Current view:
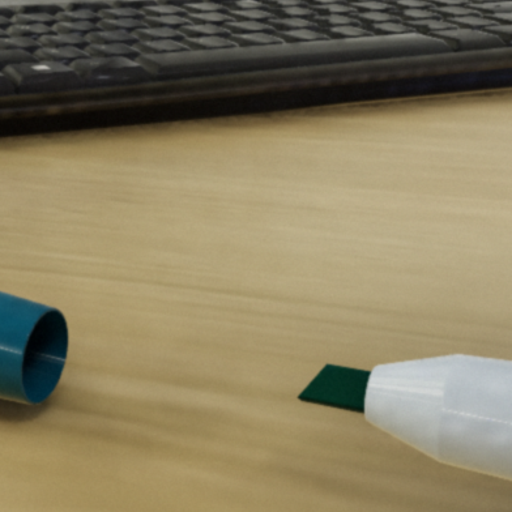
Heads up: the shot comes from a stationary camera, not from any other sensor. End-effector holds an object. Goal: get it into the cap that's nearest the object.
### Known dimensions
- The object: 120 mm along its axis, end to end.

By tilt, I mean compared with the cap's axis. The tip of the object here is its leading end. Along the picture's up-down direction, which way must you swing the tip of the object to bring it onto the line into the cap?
Upward
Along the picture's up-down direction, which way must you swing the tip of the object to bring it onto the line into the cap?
Upward
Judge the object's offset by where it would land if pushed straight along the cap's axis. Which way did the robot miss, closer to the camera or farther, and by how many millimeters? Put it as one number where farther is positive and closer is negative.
-1.1 mm
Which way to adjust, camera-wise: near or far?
Far.
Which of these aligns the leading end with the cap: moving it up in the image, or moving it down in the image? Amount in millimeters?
Down, 3.9 mm
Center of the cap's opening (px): (45, 356)
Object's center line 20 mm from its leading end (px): (496, 425)
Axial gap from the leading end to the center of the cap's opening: 33.8 mm
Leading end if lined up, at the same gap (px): (296, 420)
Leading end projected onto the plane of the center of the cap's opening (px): (48, 328)
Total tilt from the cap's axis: 3°
